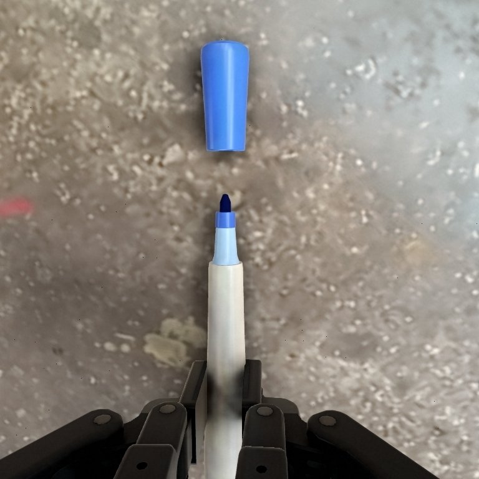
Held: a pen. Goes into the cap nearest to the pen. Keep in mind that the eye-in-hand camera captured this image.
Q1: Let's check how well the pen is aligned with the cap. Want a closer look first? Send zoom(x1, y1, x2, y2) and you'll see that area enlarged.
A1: zoom(120, 100, 290, 270)
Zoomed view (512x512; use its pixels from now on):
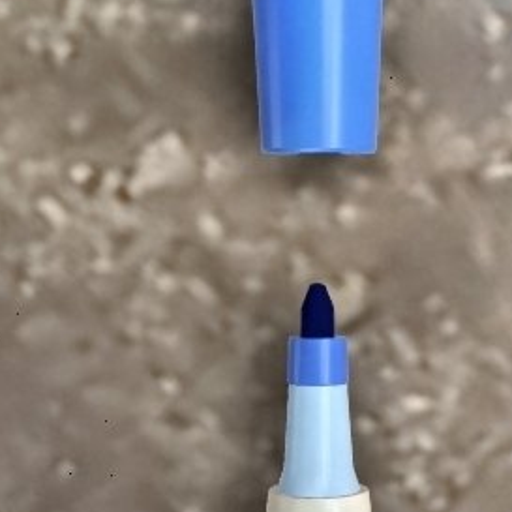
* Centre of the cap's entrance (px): (318, 153)
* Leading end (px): (317, 282)
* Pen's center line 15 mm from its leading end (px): (318, 397)
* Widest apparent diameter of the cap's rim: 87 px
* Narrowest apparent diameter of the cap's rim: 2 px
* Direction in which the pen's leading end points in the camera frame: [0.00, -0.99, -0.13]
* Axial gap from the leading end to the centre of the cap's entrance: 16.3 mm
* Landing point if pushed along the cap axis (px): (316, 153)
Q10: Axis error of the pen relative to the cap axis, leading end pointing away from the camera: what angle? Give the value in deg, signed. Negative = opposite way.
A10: 5.2
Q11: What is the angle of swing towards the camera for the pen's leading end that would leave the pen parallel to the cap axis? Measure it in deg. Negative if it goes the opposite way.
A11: 5.2
